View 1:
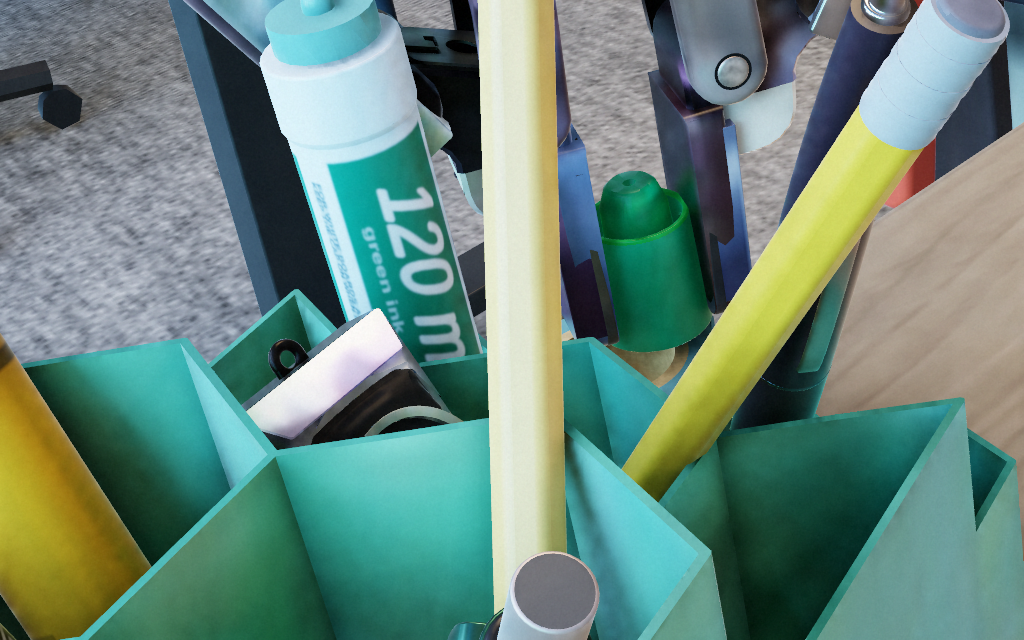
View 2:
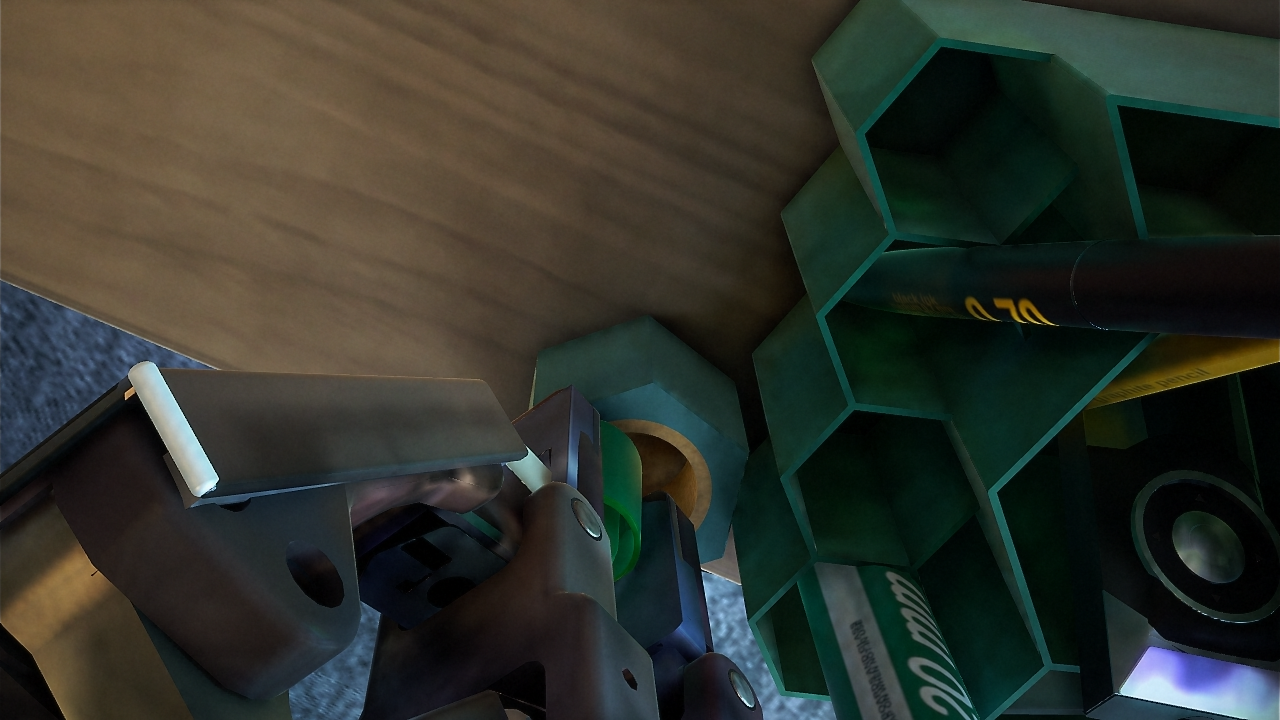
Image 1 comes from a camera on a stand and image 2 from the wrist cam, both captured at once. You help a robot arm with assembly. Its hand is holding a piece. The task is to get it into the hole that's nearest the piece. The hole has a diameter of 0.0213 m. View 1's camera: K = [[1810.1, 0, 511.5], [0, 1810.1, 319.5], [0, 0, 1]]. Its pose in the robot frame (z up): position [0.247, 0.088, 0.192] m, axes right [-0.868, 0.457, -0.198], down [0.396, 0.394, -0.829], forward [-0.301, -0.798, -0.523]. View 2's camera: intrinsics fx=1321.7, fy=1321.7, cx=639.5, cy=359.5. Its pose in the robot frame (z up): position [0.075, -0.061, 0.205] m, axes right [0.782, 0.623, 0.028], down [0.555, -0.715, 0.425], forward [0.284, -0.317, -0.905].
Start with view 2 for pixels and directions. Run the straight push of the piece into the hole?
Not yet. Move the piece 8 mm right and 6 mm to the far side. Then slide it straight in.
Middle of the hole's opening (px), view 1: [611, 358]
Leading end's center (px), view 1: [656, 320]
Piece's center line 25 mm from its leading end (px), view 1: [630, 191]
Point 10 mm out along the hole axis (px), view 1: [601, 308]
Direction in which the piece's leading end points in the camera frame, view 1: [0.20, 0.82, 0.53]
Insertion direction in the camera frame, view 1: [0.20, 0.83, 0.52]
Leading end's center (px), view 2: [579, 470]
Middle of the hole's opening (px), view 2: [630, 491]
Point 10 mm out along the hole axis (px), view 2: [631, 526]
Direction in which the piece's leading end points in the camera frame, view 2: [-0.04, -0.43, 0.90]
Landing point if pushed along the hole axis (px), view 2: [579, 461]
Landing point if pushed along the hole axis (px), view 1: [658, 334]

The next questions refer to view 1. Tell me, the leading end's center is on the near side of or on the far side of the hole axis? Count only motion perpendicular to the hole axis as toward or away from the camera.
Far side

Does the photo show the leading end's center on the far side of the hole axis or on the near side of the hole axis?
Far side
